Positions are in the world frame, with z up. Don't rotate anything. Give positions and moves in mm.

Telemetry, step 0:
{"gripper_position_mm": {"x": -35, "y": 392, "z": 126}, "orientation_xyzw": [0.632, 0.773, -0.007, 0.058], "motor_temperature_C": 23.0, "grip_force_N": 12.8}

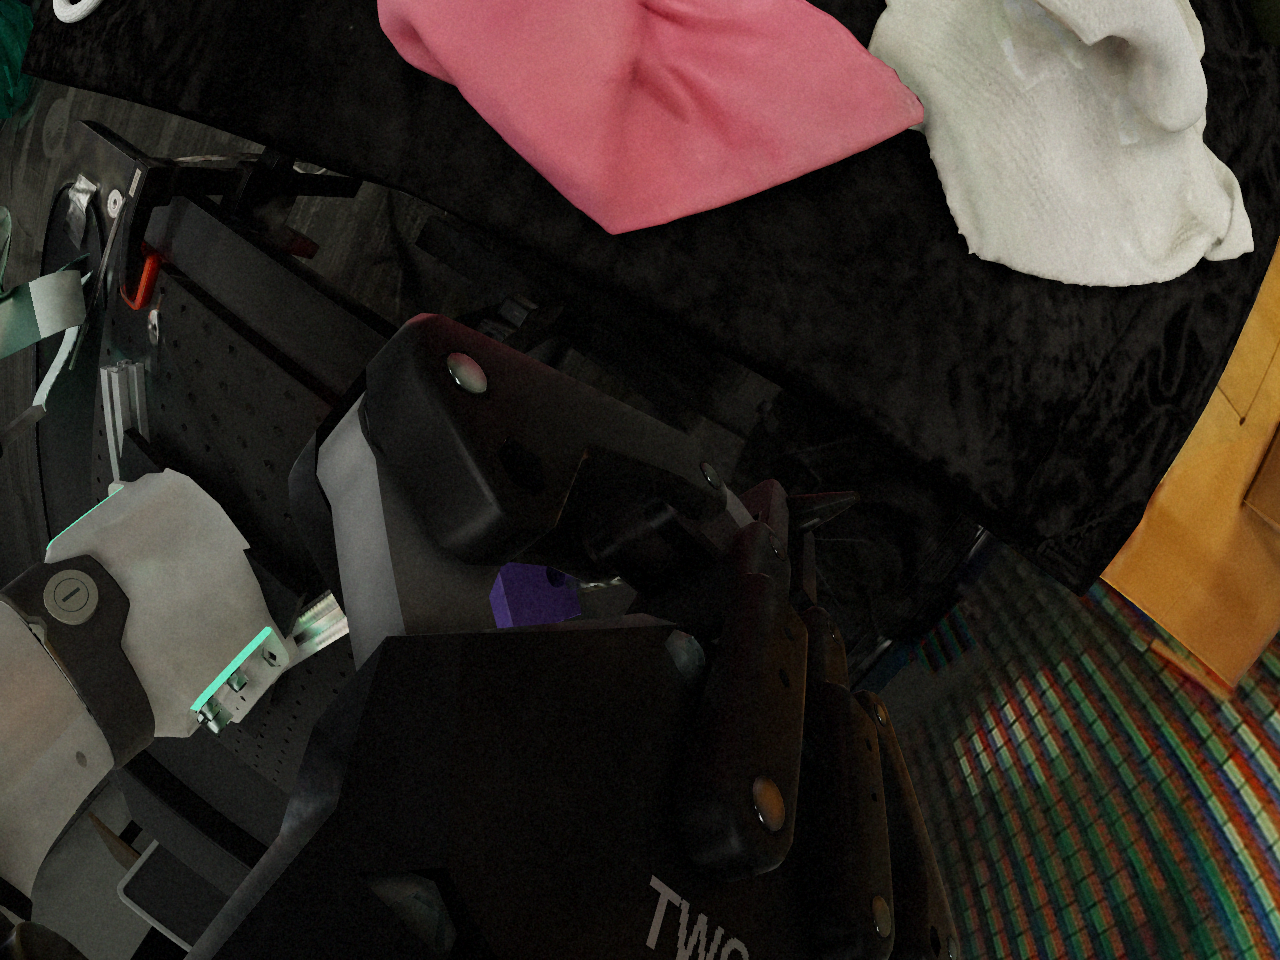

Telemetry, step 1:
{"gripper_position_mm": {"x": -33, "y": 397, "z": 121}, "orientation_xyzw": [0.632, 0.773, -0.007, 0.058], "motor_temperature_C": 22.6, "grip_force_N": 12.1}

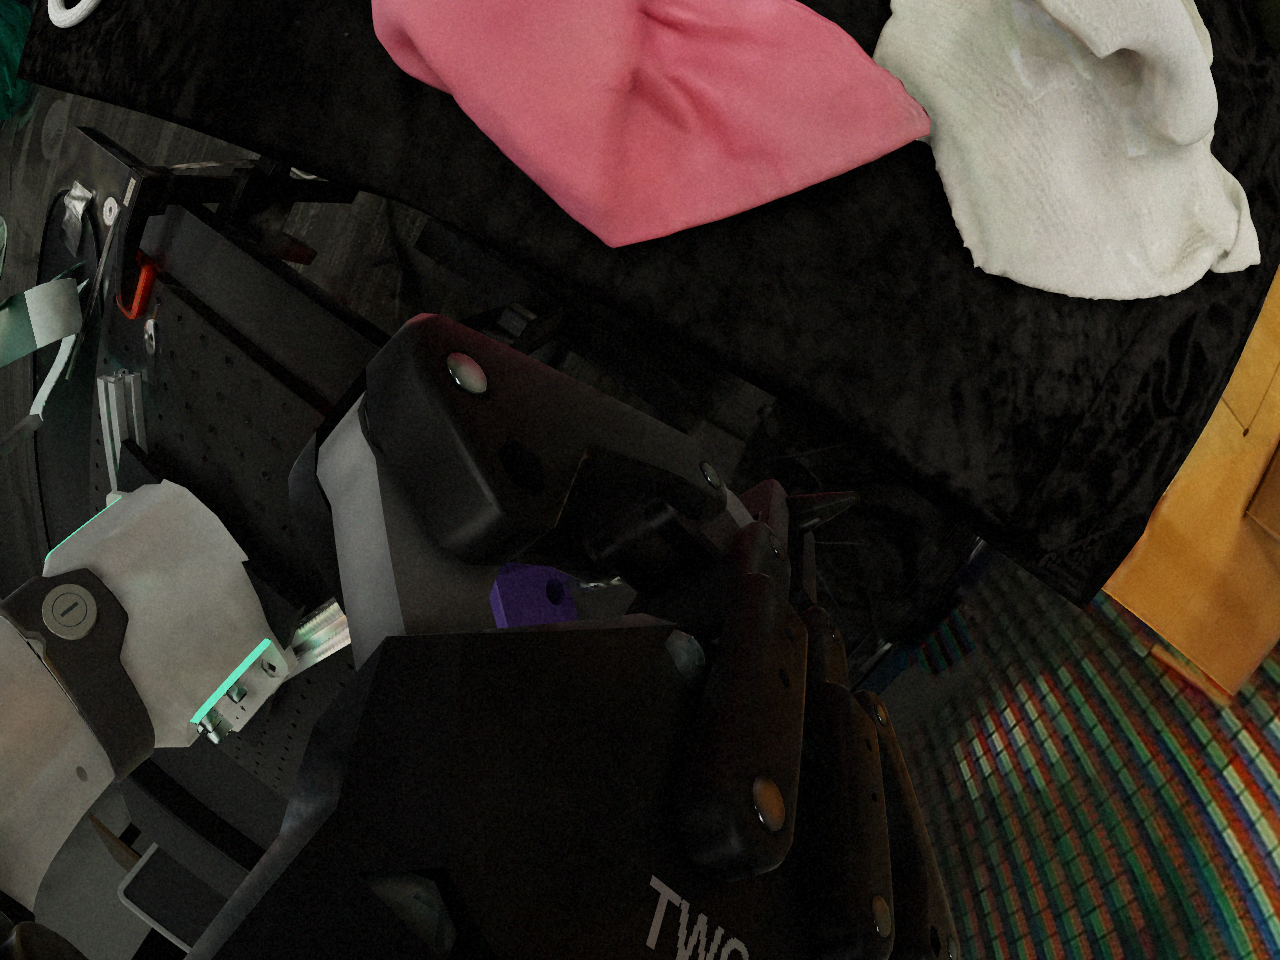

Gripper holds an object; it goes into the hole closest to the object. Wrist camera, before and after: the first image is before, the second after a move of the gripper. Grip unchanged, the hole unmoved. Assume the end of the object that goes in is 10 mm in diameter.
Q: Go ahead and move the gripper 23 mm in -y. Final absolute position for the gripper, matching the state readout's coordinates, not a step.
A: {"x": -33, "y": 374, "z": 121}

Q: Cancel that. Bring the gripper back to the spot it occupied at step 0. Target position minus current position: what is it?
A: {"x": -2, "y": -5, "z": 5}
